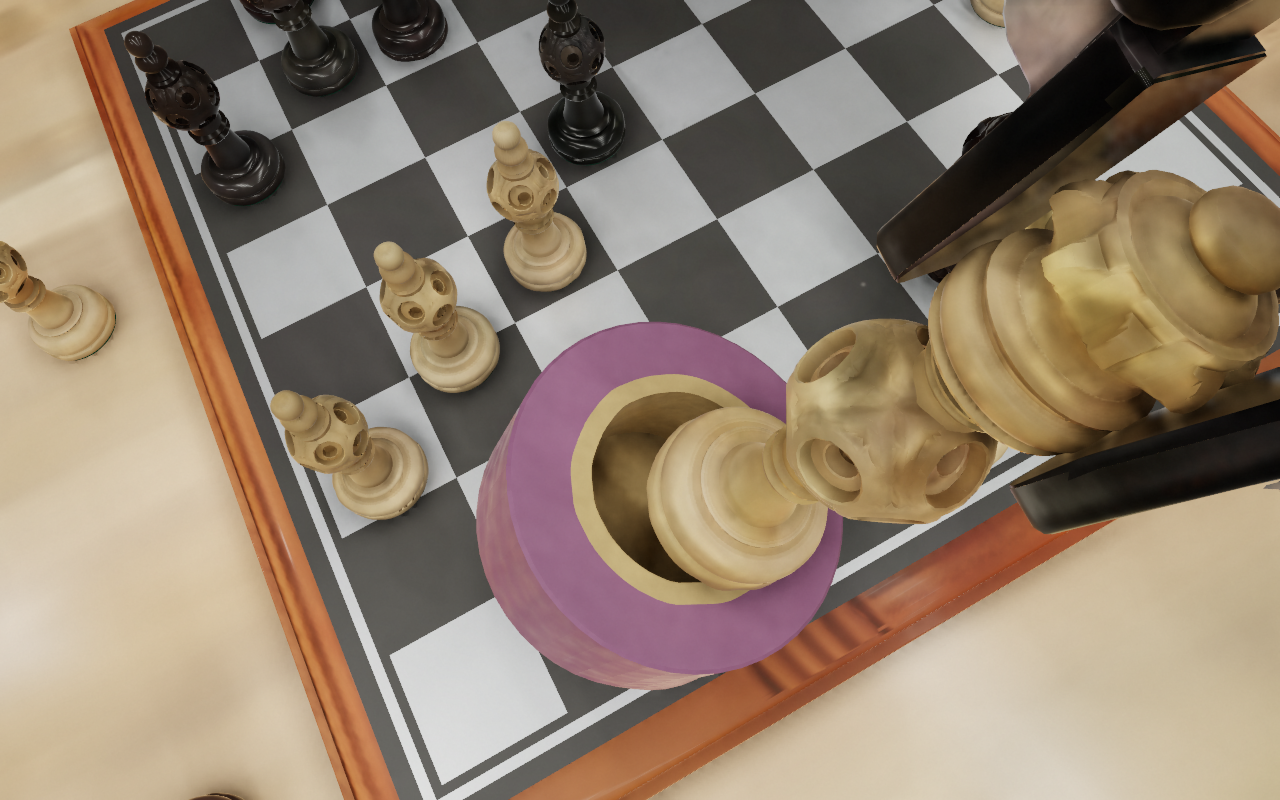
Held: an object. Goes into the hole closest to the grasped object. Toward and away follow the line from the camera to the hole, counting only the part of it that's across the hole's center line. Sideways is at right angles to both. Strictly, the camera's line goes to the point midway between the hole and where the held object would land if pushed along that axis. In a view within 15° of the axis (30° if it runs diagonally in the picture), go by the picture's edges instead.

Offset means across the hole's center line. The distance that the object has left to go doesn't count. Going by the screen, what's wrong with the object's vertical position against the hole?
It's low

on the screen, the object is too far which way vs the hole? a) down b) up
a

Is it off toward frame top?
No

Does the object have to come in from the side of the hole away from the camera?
Yes

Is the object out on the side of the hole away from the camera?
Yes
